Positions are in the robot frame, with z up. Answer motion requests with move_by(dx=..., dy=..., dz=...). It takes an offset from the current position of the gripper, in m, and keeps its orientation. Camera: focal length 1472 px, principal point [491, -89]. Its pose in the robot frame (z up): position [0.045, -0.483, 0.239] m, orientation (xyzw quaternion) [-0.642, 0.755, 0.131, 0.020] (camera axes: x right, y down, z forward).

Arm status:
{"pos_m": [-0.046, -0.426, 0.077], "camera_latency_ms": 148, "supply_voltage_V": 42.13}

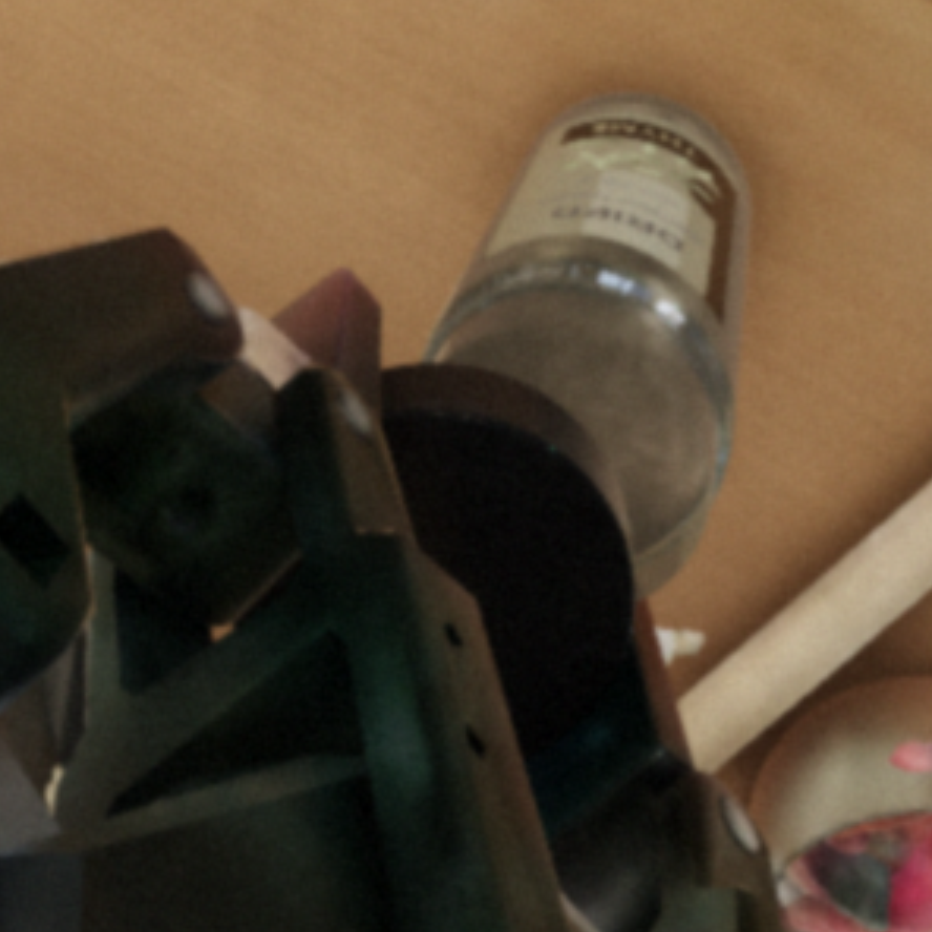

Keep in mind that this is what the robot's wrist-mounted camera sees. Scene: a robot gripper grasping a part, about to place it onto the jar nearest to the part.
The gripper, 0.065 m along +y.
move_by(dx=0.000, dy=0.065, dz=0.000)
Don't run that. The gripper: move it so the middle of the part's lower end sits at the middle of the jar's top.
move_by(dx=0.004, dy=-0.013, dz=-0.006)
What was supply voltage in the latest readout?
42.13 V
